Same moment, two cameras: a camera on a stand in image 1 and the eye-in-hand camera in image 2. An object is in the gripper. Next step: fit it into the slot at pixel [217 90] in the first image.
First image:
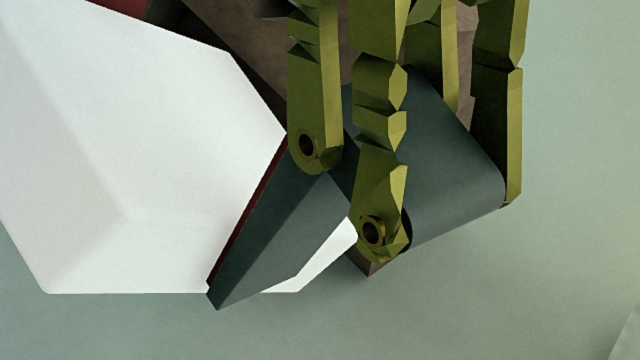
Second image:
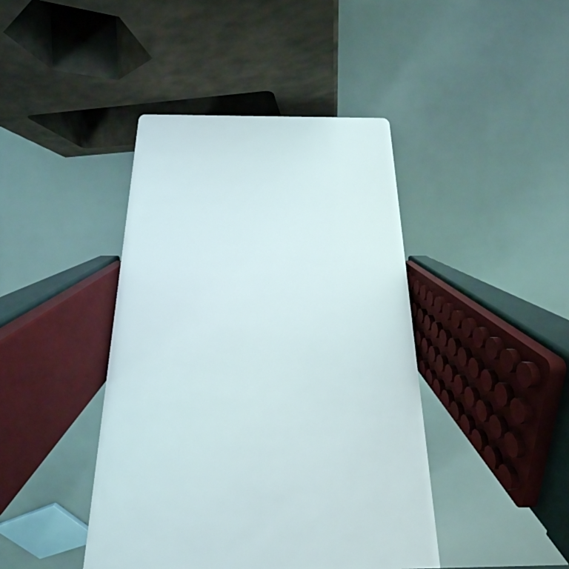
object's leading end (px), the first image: (262, 169)
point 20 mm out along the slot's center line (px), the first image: (167, 97)
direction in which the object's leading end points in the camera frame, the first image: [0.43, 0.08, 0.90]
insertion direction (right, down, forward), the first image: [0.60, -0.14, 0.79]
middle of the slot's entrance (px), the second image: (164, 123)
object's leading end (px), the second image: (265, 143)
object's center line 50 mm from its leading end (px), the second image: (265, 310)
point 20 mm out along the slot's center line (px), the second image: (167, 192)
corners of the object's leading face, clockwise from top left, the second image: (137, 111), (390, 115), (368, 169), (161, 166)
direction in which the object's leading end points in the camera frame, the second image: [-0.01, -0.95, 0.31]
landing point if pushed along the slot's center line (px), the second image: (264, 119)
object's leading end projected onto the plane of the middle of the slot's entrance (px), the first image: (278, 166)
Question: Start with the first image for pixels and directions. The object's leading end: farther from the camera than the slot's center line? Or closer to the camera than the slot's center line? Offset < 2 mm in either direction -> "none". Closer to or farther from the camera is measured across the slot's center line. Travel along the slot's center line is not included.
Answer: closer
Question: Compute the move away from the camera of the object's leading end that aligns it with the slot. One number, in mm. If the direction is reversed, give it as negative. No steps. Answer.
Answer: 17.5
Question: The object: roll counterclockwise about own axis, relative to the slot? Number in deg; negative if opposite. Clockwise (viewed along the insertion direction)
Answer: -10
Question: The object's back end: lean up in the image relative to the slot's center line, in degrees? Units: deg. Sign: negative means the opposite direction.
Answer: 12
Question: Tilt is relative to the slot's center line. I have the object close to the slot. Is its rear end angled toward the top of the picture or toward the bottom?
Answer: Top
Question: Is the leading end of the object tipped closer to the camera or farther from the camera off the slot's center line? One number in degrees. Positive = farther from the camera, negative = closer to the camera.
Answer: 14
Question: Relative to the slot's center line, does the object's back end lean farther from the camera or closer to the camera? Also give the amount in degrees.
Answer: closer, 14°
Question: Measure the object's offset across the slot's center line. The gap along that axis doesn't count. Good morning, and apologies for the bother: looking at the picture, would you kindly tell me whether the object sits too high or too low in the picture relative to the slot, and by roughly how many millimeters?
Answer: Too low, by 23.5 mm
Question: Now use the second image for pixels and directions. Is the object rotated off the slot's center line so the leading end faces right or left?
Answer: right
